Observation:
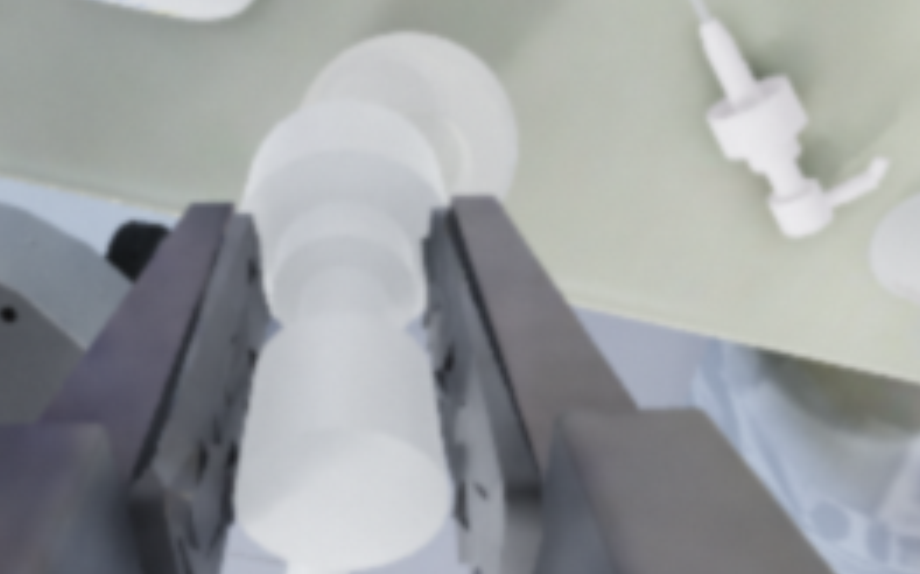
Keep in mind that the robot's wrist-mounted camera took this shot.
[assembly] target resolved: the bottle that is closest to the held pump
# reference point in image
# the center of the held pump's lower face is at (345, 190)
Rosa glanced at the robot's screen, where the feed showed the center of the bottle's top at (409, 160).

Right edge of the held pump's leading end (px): (441, 191)
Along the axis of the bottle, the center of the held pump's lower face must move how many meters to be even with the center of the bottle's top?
Can't tell exactly when looking along the axis: roughly 0.0310 to 0.0450 m. A side view would settle it.
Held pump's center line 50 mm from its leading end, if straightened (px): (339, 320)
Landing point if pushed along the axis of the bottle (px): (347, 155)
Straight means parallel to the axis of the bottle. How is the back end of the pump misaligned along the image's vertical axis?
Tilted down
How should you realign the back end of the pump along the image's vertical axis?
Tilt it up
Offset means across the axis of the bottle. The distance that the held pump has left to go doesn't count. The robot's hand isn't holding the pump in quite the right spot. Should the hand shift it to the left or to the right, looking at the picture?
It should shift it to the right.
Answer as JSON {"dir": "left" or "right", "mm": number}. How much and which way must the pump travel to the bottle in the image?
{"dir": "right", "mm": 11.4}
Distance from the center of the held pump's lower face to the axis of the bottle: 0.0114 m
